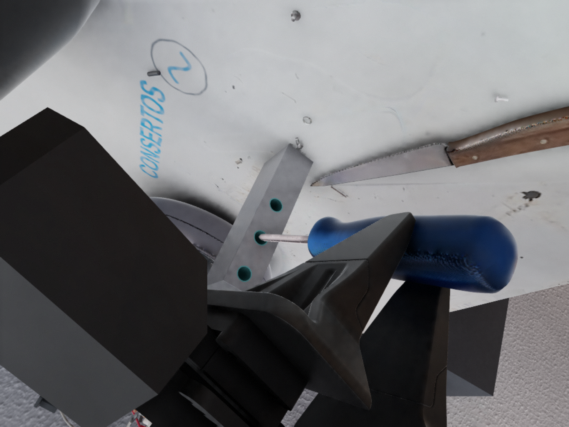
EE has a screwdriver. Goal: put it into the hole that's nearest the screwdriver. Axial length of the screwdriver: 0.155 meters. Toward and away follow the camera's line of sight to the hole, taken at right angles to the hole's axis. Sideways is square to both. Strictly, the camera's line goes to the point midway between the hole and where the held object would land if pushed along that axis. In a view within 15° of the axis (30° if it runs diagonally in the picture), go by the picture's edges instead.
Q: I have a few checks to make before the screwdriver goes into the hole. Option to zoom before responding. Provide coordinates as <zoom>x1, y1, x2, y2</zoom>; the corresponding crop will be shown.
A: <zoom>210, 180, 310, 280</zoom>
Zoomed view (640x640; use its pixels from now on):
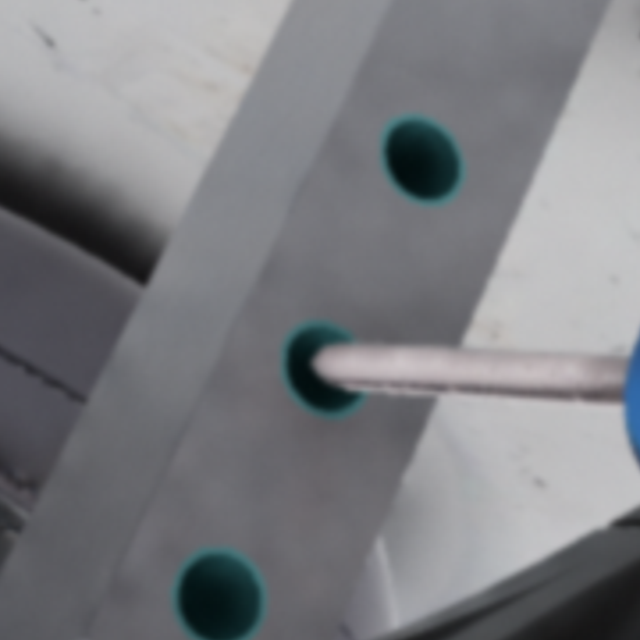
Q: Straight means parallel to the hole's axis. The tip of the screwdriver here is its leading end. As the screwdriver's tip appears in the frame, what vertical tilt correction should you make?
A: Tip tilted down
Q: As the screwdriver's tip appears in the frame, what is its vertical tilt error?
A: Tip tilted up
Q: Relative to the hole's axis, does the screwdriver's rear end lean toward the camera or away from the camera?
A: Toward
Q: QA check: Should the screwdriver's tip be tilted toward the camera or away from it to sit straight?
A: The tip should be tilted 6° toward the camera.
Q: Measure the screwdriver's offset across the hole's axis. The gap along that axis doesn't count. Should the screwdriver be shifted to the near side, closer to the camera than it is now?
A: No
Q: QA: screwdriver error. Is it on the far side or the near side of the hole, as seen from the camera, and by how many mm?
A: Near side, 2 mm
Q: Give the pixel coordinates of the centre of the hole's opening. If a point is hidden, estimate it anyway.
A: (326, 368)
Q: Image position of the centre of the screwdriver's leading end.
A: (314, 363)
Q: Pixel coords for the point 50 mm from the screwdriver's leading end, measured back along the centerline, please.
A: (597, 385)
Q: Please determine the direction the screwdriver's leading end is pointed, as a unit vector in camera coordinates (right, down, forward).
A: [-0.50, 0.02, 0.86]
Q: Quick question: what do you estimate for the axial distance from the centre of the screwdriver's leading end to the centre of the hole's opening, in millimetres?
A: 2 mm
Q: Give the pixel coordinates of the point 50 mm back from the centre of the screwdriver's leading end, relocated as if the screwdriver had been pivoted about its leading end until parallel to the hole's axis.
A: (592, 230)
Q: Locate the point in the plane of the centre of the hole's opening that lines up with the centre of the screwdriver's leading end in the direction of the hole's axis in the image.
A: (304, 368)
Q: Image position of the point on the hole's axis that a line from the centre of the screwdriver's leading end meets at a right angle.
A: (335, 363)
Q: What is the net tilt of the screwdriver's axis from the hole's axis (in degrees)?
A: 14°
